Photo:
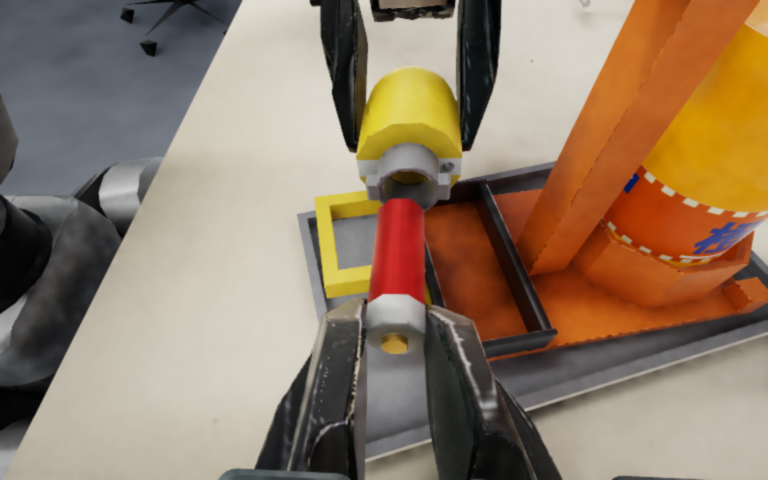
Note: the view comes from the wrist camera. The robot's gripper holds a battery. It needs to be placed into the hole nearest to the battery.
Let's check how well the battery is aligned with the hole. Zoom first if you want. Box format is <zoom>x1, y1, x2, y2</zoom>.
<zoom>300, 120, 590, 410</zoom>
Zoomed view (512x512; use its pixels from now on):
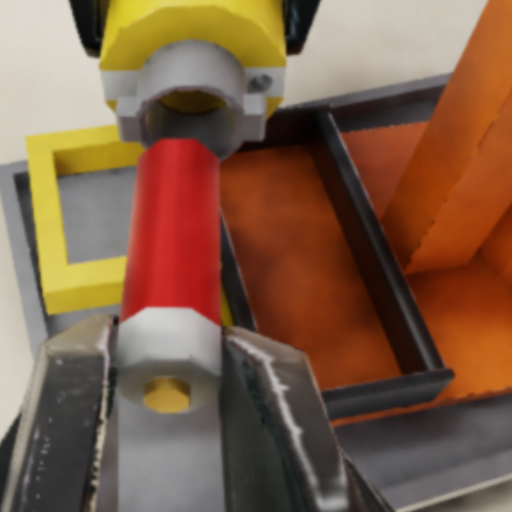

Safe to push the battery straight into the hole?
Not yet. Swing the battery's rear end 5° away from the viewer, pivoting on its leading end. Shift the battery 1.8 mm to the right and 5.0 mm toward the viewer. Then guide it straight in.
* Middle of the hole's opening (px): (190, 128)
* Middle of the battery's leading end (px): (178, 167)
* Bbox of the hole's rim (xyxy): [143, 92, 238, 161]
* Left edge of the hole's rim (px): (142, 126)
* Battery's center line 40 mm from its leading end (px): (168, 362)
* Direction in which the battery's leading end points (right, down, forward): [0.06, -0.71, 0.70]
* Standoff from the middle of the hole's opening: 4.6 mm
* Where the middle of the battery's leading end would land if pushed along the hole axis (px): (179, 148)
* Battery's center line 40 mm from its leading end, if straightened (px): (167, 374)
